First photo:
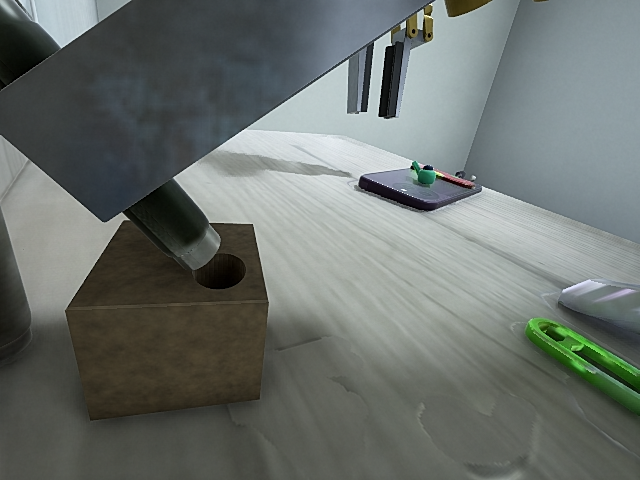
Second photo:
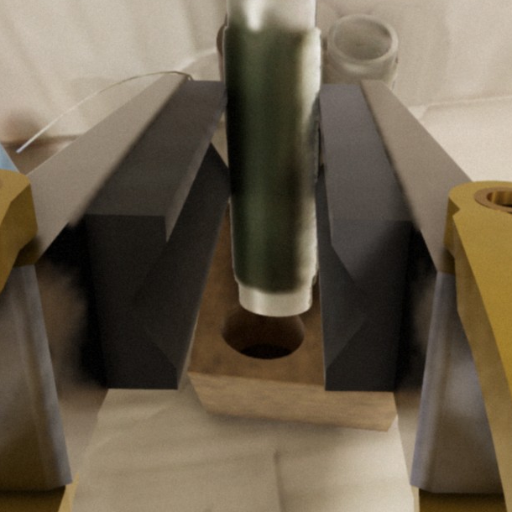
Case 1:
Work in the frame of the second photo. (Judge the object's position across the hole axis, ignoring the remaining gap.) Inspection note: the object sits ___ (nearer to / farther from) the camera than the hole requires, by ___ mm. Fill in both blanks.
Farther from, 4 mm

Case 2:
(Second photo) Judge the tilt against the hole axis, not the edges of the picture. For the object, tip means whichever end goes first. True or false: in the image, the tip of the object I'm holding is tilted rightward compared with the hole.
False

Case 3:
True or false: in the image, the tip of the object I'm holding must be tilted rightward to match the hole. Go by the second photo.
True

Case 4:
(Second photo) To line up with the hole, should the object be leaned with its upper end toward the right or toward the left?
Its upper end should be leaned toward the left.

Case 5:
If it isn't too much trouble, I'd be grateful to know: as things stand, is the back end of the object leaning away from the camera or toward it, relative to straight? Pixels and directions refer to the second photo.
Away

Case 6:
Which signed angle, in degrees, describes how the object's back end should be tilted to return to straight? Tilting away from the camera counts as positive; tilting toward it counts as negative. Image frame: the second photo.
-36°

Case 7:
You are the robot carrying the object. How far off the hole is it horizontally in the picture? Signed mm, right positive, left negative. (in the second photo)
+3 mm

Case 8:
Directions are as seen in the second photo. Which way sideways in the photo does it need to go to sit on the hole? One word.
left
